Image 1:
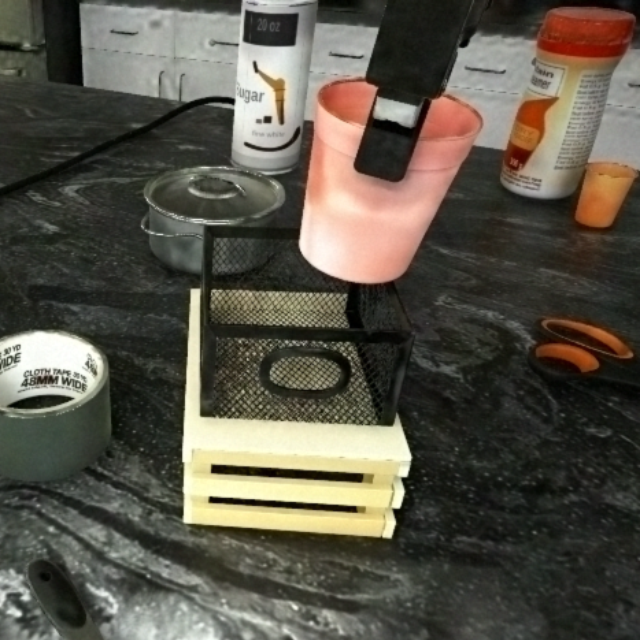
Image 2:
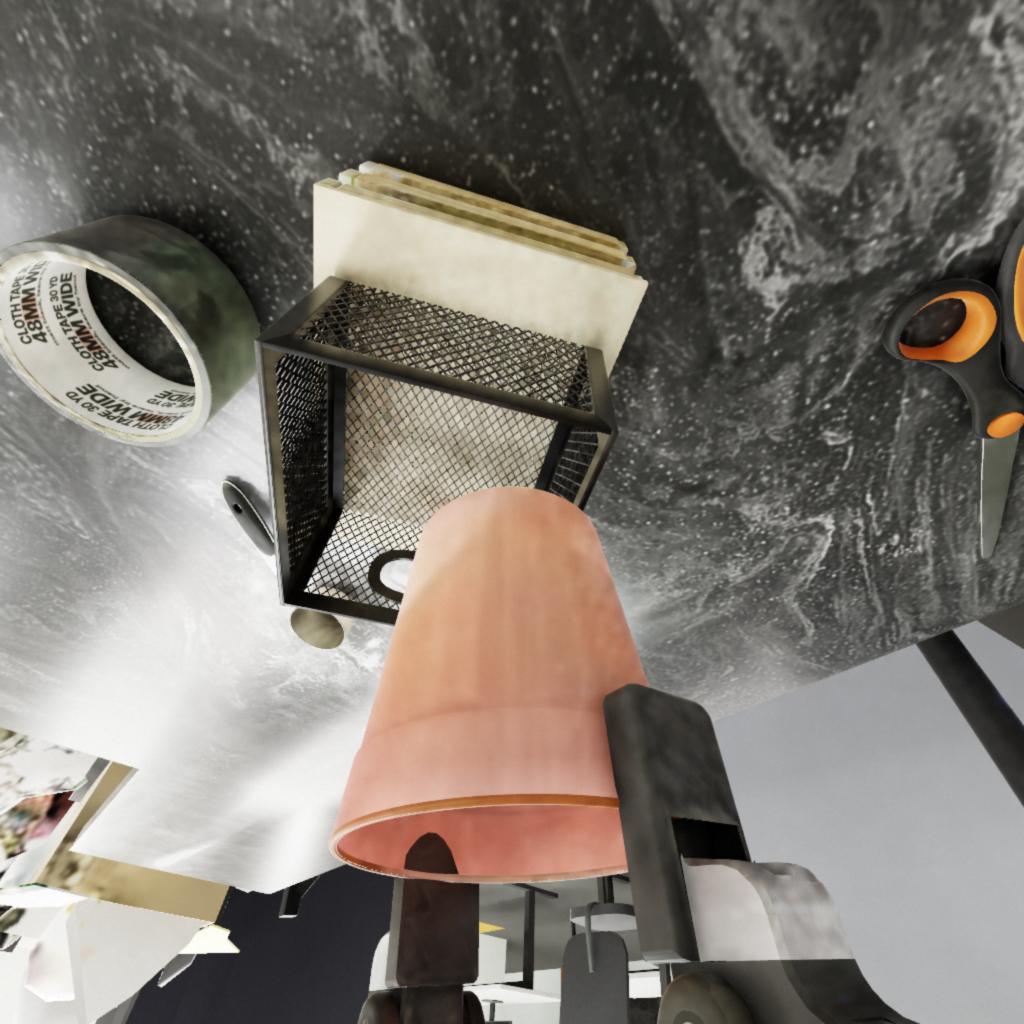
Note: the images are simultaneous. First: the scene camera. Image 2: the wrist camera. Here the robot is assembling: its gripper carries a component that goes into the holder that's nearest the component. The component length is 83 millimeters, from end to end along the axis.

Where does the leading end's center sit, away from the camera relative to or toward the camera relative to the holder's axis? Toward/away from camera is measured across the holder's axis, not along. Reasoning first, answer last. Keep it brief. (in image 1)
Image 1: leading end at [351, 256], holder at [296, 271]
Image 2: leading end at [508, 547], holder at [419, 533]
Let g be the gap along the axis, d the offset away from image 1's camera, and s the offset to the right in image 1
s ≈ 27.0 mm
In image 1 it looks 11.5 mm out along the axis: 0.88 g + 0.47 d - 0.02 s = 11.5
In image 2 it looks -3.3 mm out along the axis: 0.71 g - 0.7 d + 0.09 s = -3.3
Solving: g = 6.0 mm, d = 14.3 mm
Final answer: Away

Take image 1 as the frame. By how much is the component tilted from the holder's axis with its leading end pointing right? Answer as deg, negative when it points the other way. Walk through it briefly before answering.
Leading end at [351, 256]
30 mm back along its center line: [367, 206]
If it were straight, that would be at [360, 204]
The difference has a component of 6.4 px right
At about 2.05 px/mm, that's 6.4 / 2.05 = 3.1 mm
Its back end leans asin(3.1 / 30) = 6° that way, so its leading end points left
Final answer: -6
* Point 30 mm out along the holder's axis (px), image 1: [303, 220]
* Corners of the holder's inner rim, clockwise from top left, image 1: [206, 226], [367, 230], [411, 330], [208, 323]
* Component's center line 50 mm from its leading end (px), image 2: [512, 698]
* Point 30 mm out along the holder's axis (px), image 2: [399, 604]
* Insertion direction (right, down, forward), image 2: [0.05, -0.65, 0.76]
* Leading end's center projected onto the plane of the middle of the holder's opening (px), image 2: [509, 534]
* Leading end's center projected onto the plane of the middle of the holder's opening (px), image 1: [349, 265]

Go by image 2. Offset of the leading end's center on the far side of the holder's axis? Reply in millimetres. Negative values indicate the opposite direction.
-6.9
